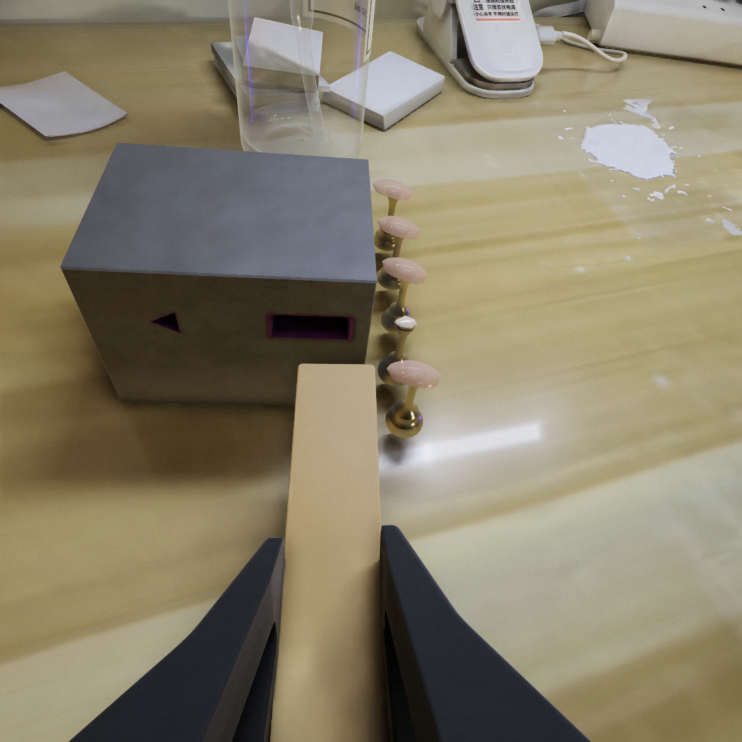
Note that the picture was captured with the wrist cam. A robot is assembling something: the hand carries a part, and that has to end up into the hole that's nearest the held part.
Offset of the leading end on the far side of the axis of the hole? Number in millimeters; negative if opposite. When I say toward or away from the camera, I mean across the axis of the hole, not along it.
4

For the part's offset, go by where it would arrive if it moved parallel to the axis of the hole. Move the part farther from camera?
No

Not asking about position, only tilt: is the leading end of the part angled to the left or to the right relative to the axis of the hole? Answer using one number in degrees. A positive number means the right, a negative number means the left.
1
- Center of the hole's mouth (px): (310, 327)
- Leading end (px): (336, 372)
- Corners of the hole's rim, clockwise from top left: (270, 314), (350, 317), (348, 339), (271, 336)
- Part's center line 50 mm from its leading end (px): (333, 566)
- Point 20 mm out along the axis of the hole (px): (308, 388)
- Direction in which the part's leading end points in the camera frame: [-0.02, -0.78, 0.63]
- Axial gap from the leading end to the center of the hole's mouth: 12 mm
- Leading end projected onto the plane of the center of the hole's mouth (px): (336, 338)
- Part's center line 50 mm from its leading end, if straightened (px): (337, 567)
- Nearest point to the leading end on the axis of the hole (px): (309, 362)
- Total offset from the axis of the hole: 8 mm
